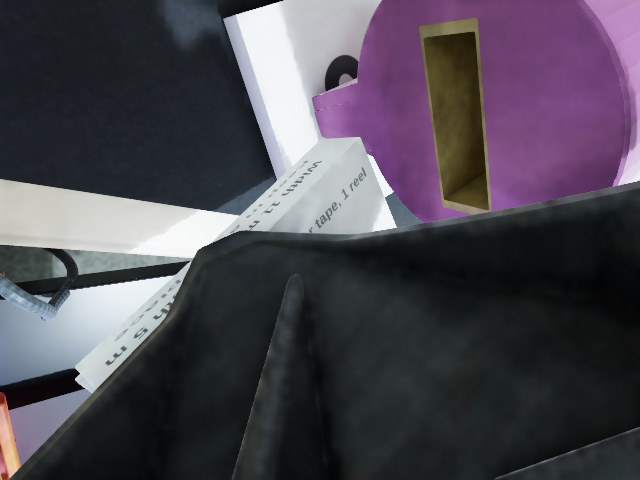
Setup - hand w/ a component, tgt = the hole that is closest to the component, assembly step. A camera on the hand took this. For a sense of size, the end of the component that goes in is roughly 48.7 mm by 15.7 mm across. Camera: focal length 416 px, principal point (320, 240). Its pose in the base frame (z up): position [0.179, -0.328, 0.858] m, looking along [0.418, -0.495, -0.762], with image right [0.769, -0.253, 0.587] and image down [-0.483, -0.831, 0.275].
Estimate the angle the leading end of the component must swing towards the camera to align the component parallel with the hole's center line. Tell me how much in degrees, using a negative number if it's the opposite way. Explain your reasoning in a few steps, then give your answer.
Leading end at (368, 202)
10 mm back along its center line: (352, 222)
If it were straight, that would be at (345, 217)
The difference has a component of 1.8 px nearer to the camera
At about 1.6 px/mm, that's 1.8 / 1.6 = 1.1 mm
Its tail end leans asin(1.1 / 10) = 6° that way, so its leading end points further from the camera
Final answer: 6

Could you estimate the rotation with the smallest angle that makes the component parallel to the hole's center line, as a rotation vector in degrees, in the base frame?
[0, -13, -9]

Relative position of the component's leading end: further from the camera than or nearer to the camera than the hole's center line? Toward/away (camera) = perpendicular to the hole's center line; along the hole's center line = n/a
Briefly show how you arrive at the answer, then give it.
Leading end at (368, 202), hole at (457, 128)
Gap along the axis ≈ 20.2 mm
Pushed straight in, it lands at (411, 176)
Its miss has a component of 63.7 px further from the camera
Scale that way ≈ 2.32 px/mm
Offset = 63.7 / 2.32 = 27.5 mm
Final answer: further

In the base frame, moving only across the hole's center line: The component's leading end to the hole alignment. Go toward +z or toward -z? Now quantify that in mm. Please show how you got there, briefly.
Move toward the bottom of the picture ≈ -5.2 mm, along [0.00, -0.86, 0.51]
Move further from the camera ≈ -27.4 mm, along [0.00, -0.51, -0.86]
z: -5.2 × 0.51 + -27.4 × -0.86 = 20.9 mm
Final answer: +z, 20.9 mm

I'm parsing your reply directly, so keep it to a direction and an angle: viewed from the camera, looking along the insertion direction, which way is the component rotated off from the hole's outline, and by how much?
counterclockwise 2°

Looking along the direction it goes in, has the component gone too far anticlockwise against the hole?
Yes

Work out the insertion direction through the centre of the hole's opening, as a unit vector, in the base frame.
[1.00, 0.00, 0.00]
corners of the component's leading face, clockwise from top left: (321, 137), (362, 134), (410, 260), (373, 254)
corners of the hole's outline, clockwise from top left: (422, 37), (476, 30), (488, 210), (444, 200)
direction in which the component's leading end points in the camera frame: [0.57, -0.66, 0.49]
